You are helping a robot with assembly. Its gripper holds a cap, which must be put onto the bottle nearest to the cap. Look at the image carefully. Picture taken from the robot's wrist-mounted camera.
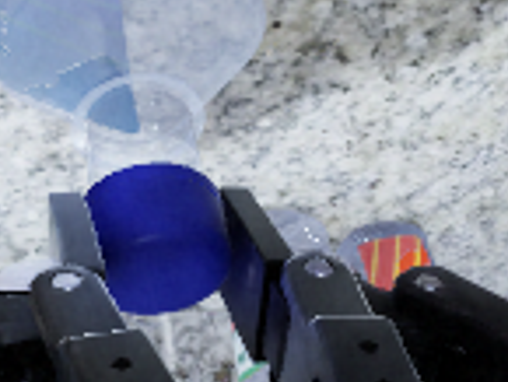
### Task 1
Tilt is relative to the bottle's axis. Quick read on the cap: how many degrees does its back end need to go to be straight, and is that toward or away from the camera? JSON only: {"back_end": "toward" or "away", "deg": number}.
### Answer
{"back_end": "away", "deg": 4}
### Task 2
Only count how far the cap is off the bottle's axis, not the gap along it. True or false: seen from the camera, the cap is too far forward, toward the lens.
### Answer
False
